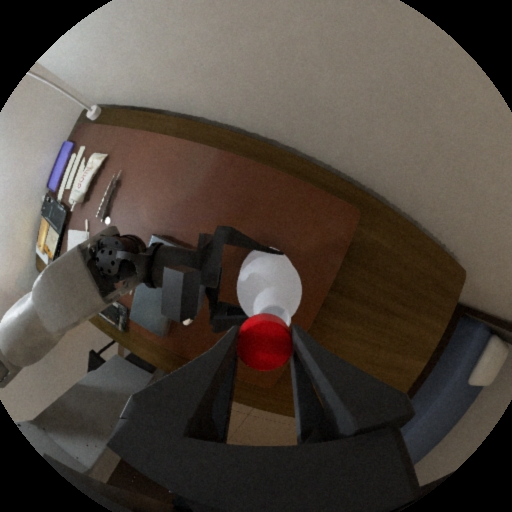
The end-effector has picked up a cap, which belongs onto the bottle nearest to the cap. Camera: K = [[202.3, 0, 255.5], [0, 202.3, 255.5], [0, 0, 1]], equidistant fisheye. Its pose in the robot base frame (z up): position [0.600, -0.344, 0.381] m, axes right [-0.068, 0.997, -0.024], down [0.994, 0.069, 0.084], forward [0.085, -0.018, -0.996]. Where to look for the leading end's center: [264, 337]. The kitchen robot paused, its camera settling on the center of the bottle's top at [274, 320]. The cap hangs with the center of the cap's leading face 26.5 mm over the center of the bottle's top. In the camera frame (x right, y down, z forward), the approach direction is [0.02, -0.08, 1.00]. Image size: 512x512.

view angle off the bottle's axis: 23.3°
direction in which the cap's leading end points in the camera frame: [0.02, 0.03, 1.00]
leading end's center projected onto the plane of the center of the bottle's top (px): [263, 320]
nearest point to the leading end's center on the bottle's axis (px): [276, 336]
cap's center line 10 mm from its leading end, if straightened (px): [264, 345]

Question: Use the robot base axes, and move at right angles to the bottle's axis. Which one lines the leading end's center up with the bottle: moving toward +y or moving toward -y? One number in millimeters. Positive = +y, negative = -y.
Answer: 7.4

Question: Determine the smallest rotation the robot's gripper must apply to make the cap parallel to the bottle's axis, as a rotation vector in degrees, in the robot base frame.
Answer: [0, 6, 0]

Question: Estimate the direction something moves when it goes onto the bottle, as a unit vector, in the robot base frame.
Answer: [0.00, 0.00, -1.00]

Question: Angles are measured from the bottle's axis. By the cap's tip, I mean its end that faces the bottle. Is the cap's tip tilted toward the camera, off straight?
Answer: No.

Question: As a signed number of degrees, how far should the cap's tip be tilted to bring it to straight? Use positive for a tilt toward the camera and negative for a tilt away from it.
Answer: +6.2°
